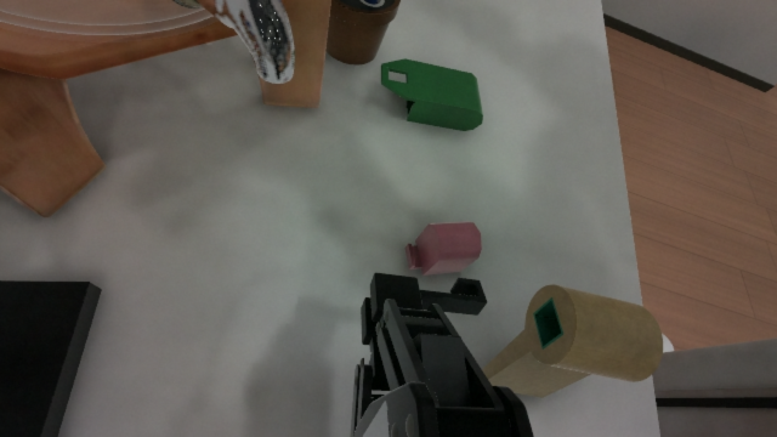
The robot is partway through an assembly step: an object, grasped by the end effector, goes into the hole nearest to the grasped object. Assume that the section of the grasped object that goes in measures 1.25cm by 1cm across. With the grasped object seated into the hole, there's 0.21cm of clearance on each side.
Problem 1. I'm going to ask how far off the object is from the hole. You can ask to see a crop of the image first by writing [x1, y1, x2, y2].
[360, 160, 600, 400]
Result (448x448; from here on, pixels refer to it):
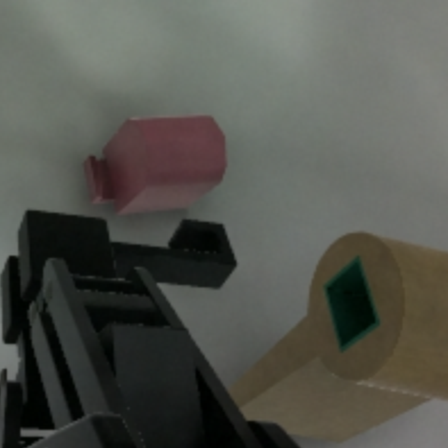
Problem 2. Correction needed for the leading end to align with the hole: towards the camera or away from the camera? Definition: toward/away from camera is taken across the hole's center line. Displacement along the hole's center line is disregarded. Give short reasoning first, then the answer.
Leading end at [221, 256], hole at [349, 303]
Gap along the axis ≈ 37.0 mm
Pushed straight in, it lands at [357, 286]
Its miss has a component of 5.8 px towards the camera
Scale that way ≈ 2.57 px/mm
Offset = 5.8 / 2.57 = 2.3 mm
Final answer: Away
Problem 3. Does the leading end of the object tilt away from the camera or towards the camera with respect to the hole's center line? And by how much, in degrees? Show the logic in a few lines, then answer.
If it were straight, the object would be seen about 65° from end-on
It's seen about 61° from end-on
Its tail end leans 65 - 61 = 4° towards the camera, so its leading end points away from the camera
Final answer: 4° away
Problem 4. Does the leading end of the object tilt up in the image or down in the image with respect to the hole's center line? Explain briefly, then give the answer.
Leading end at [221, 256]
20 mm back along its center line: [145, 247]
If it were straight, that would be at [144, 238]
The difference has a component of 8.2 px down in the image
At about 4.28 px/mm, that's 8.2 / 4.28 = 1.9 mm
Its tail end leans asin(1.9 / 20) = 5° that way, so its leading end points up in the image
Final answer: Up
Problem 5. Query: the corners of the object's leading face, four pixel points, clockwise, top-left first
[223, 222], [238, 265], [220, 290], [206, 247]
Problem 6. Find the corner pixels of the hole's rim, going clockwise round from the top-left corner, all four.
[326, 287], [357, 260], [376, 321], [341, 347]
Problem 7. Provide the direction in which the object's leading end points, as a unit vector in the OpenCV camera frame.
[0.96, 0.16, 0.24]
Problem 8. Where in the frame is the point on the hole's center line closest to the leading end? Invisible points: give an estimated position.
[214, 273]
